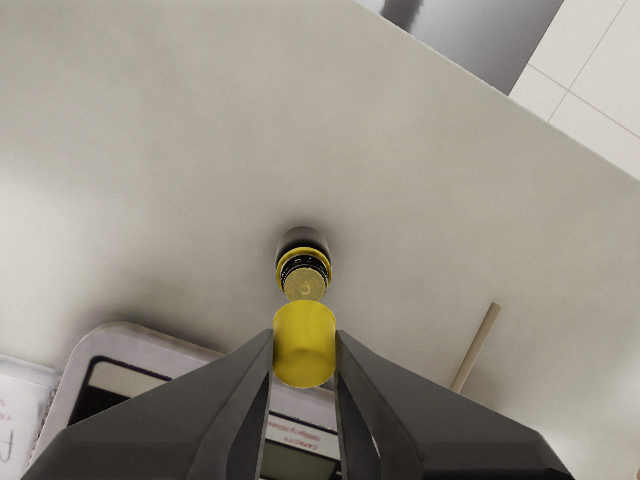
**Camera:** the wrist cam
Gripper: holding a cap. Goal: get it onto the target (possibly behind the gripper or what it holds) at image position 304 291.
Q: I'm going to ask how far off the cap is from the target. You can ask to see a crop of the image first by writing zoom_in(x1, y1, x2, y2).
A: zoom_in(250, 270, 360, 380)
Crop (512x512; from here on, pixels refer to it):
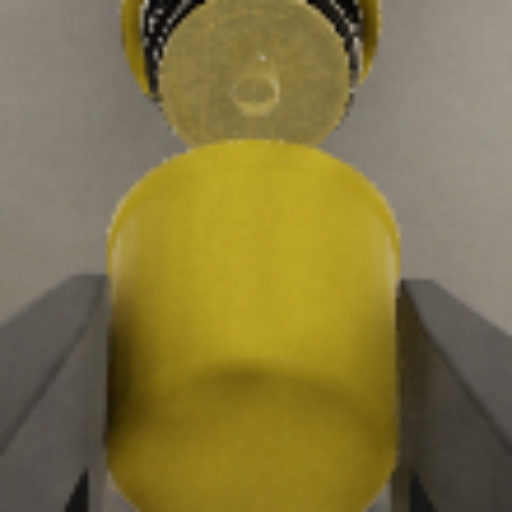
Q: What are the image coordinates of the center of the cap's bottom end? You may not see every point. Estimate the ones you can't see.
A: (254, 250)
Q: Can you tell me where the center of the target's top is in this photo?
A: (255, 98)
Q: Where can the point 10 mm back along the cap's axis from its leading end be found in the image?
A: (252, 354)
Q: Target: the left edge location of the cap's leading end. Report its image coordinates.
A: (107, 255)
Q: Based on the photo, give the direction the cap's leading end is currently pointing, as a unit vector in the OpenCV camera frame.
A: [-0.03, -0.51, 0.86]
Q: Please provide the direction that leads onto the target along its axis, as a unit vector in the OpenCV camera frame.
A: [-0.07, -0.29, 0.96]
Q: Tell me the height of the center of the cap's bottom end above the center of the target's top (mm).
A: 10.6
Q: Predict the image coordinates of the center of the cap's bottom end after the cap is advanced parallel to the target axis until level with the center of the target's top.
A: (250, 183)
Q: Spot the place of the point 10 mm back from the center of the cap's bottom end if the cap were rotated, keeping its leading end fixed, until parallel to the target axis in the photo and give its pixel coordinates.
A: (257, 326)
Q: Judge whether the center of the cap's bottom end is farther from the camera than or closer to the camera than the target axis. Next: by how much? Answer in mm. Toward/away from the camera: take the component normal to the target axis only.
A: 7.4 mm farther
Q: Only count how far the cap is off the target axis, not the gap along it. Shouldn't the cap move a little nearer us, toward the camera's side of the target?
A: Yes
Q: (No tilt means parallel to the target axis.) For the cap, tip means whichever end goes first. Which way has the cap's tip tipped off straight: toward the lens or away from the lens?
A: Toward the lens, by 14.2°.
